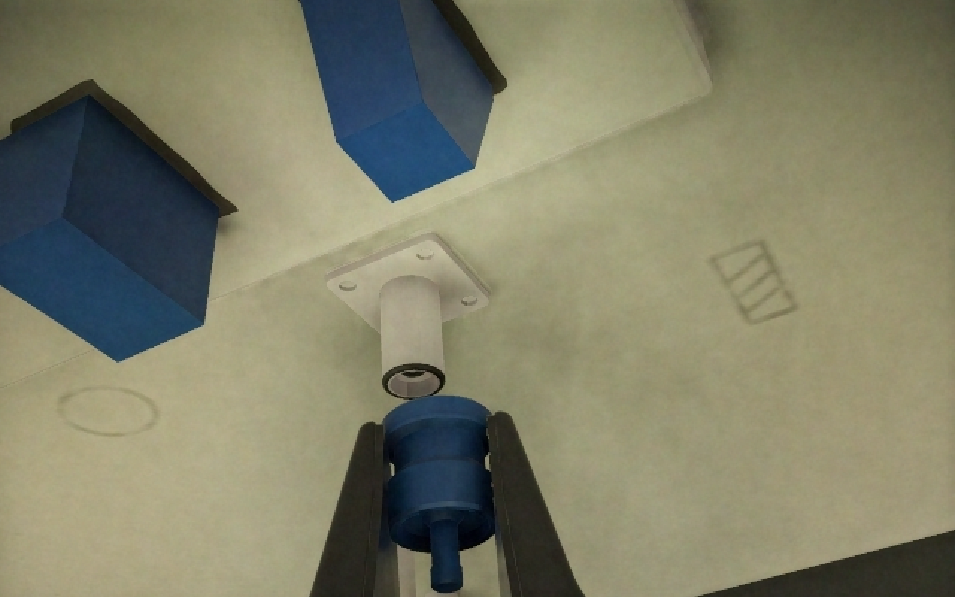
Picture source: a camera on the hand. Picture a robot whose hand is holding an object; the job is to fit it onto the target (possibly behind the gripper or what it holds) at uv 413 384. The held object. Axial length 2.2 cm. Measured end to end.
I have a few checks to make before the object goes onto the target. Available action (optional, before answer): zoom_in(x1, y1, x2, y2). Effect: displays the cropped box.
zoom_in(250, 207, 640, 597)
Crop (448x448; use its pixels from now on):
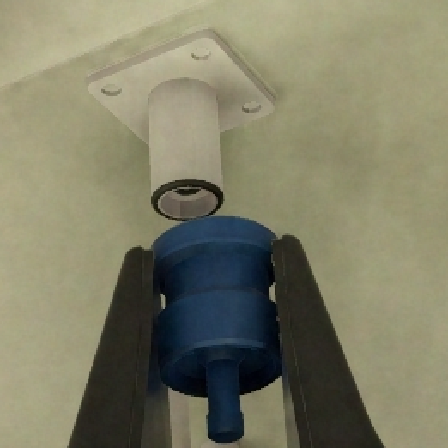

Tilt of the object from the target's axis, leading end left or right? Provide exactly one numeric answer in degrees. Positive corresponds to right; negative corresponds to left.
-0.1

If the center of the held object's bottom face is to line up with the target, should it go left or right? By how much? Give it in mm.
Left, 3 mm

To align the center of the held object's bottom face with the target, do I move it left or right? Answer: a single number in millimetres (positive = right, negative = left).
-3

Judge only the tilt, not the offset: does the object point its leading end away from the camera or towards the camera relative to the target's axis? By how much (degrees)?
Away, 1.1 degrees

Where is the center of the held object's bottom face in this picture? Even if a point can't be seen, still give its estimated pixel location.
(214, 248)

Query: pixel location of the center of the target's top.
(187, 203)

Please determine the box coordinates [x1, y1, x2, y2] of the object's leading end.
[148, 212, 280, 281]

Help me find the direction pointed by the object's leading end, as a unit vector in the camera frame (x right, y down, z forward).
[-0.08, -0.79, 0.61]

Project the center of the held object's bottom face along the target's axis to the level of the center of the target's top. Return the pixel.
(211, 200)

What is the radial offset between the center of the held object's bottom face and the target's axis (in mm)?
3 mm
